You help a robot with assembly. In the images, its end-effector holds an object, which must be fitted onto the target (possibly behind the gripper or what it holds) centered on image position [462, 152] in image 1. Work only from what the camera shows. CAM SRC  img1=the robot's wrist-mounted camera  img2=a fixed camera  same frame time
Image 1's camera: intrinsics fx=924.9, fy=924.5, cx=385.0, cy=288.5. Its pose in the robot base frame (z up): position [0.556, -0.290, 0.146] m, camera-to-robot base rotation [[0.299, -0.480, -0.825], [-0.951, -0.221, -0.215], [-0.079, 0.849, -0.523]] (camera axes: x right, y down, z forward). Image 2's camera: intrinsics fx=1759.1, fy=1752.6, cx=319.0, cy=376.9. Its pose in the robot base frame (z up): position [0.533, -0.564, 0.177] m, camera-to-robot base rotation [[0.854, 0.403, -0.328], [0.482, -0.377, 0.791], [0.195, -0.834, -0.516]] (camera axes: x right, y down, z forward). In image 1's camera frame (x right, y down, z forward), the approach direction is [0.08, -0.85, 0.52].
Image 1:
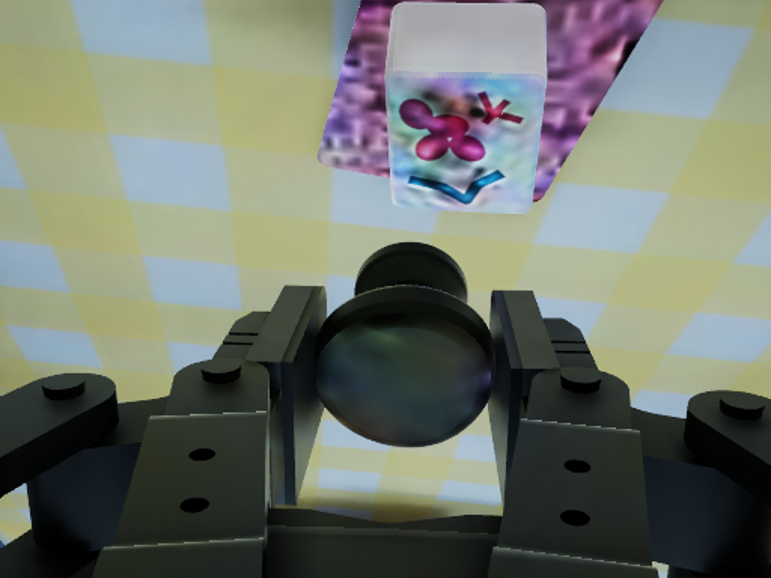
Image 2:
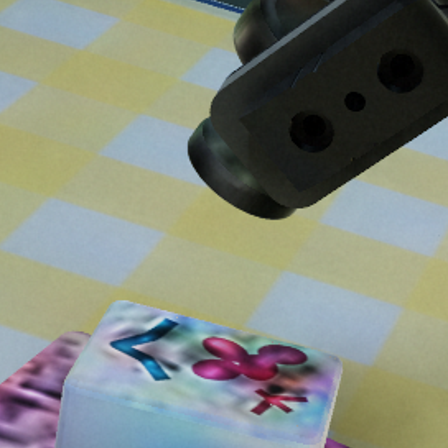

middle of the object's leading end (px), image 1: (411,287)
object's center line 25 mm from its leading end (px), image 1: (407,374)
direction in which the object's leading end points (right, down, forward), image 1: [0.05, -0.57, 0.82]
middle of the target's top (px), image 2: (210,364)
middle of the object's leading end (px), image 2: (240,176)
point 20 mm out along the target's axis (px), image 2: (230,261)
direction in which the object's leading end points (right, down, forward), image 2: [-0.56, 0.65, 0.52]
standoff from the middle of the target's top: 31.2 mm
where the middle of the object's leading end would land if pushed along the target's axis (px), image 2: (209,338)
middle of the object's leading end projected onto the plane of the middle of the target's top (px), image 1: (421,157)
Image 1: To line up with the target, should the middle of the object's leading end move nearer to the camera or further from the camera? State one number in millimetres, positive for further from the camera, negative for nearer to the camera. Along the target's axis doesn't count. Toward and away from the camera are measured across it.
-2.4
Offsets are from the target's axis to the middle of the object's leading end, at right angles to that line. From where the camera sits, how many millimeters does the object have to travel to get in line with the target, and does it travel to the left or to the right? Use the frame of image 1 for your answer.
8.2 mm, to the right
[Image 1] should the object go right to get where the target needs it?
yes
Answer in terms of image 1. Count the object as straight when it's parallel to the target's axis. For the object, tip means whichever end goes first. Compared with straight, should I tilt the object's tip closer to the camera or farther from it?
Closer to the camera.
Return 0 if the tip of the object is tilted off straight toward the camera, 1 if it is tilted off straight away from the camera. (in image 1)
1
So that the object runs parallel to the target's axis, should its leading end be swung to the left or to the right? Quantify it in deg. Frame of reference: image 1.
right, 1 deg
